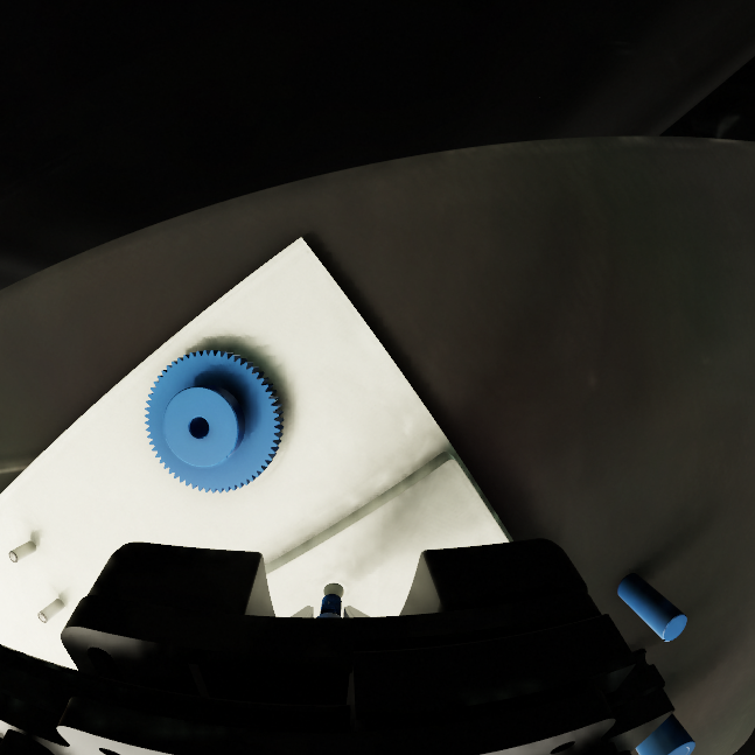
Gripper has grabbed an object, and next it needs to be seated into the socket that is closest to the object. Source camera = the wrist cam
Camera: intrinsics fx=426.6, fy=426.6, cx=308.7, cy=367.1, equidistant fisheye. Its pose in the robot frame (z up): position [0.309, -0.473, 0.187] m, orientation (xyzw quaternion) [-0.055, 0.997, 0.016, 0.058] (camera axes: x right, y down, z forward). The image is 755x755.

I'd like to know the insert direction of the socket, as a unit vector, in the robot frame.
[0.00, 0.00, -1.00]

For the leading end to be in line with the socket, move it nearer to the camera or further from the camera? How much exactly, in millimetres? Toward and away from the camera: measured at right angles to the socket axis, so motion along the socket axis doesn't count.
2.3 mm further

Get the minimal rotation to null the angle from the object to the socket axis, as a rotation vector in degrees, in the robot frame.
[-5, 1, 0]

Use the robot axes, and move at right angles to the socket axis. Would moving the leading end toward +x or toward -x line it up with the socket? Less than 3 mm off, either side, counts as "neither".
neither

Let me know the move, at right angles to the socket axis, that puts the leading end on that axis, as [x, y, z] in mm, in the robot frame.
[-0.3, 2.3, 0.0]

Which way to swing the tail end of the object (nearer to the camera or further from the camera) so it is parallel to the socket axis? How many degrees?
4.6° further

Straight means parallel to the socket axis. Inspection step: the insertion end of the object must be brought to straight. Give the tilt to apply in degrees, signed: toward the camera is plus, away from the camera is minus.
4.6°
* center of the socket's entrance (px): (333, 591)
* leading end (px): (331, 601)
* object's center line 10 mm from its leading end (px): (330, 613)
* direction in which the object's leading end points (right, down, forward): [0.10, 0.05, 0.99]
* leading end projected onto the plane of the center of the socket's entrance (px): (333, 587)
